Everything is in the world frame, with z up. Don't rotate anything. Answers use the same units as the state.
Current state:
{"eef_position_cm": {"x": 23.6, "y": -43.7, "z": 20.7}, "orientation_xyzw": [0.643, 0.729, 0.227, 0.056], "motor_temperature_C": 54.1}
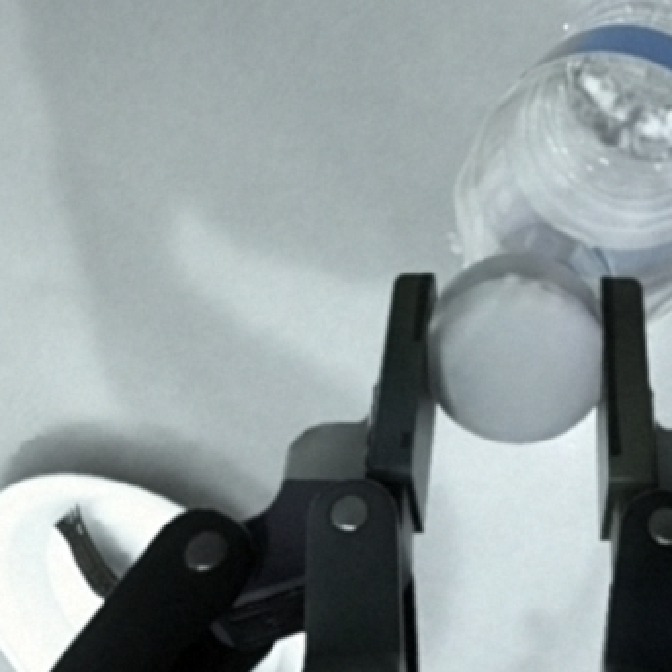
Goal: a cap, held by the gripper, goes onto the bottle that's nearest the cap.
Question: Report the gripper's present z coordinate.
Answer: 20.7

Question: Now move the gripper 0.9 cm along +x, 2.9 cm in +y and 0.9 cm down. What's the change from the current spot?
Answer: {"x": 0.9, "y": 2.9, "z": -0.9}

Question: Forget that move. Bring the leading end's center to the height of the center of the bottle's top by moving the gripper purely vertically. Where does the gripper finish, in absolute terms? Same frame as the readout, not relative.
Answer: {"x": 23.6, "y": -43.7, "z": 19.1}
